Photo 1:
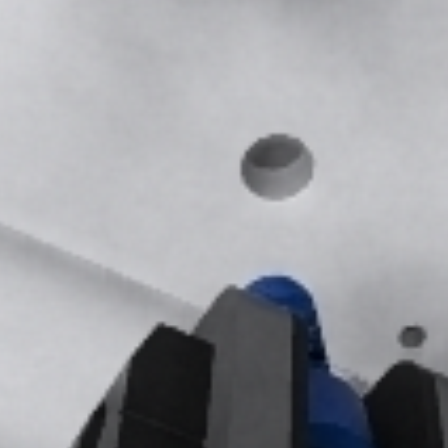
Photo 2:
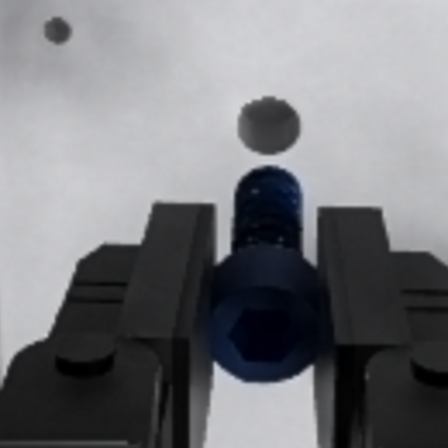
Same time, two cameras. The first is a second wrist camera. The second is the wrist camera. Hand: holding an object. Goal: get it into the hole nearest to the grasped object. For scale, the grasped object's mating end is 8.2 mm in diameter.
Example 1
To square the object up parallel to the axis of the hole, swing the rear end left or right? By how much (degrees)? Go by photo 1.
Hard to tell from this view: probably between 5 degrees left and 24 degrees right. I'd look again from closer, or from another side.
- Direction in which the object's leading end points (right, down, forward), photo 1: [-0.12, -0.59, 0.80]
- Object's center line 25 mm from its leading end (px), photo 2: (264, 317)
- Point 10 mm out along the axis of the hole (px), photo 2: (267, 162)
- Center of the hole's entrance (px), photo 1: (277, 168)
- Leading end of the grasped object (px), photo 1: (275, 307)
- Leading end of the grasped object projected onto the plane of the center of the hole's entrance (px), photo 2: (270, 98)
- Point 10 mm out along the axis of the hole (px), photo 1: (284, 206)
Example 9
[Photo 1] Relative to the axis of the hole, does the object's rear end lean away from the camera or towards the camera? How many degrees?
Unclear from this view: somewhere between 10 degrees towards and 20 degrees away. A closer look or another angle would help.
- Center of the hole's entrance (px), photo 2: (268, 126)
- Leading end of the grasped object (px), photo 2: (268, 193)
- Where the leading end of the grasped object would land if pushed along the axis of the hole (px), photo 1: (259, 196)
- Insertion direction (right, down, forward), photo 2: [0.02, -0.41, 0.91]
